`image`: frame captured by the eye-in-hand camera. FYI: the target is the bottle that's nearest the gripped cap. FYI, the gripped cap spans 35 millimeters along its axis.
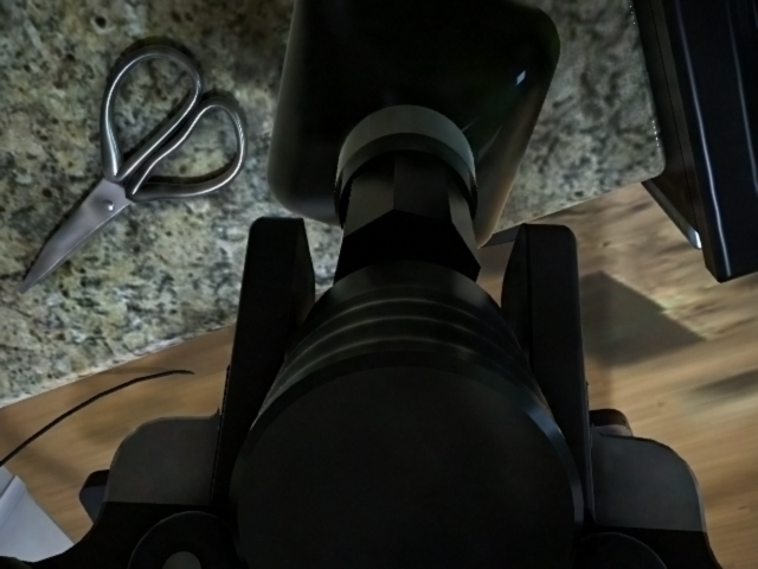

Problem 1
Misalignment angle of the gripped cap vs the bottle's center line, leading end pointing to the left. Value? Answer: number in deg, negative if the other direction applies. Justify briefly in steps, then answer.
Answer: Leading end at (405, 370)
30 mm back along its center line: (405, 489)
If it were straight, that would be at (406, 558)
The difference has a component of 0.8 px to the left
At about 10.51 px/mm, that's 0.8 / 10.51 = 0.1 mm
Its rear end leans asin(0.1 / 30) = 0° that way
Answer: 0
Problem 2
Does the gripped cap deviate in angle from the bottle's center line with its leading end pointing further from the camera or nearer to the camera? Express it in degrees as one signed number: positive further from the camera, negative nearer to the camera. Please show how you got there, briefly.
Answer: Leading end at (405, 370)
30 mm back along its center line: (405, 489)
If it were straight, that would be at (406, 558)
The difference has a component of 58.9 px nearer to the camera
At about 7.23 px/mm, that's 58.9 / 7.23 = 8.1 mm
Its rear end leans asin(8.1 / 30) = 16° that way, so its leading end points further from the camera
Answer: 16
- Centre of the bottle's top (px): (406, 277)
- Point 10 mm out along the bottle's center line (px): (406, 308)
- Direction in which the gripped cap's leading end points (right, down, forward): [0.04, -0.25, 0.97]
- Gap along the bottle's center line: 26.1 mm
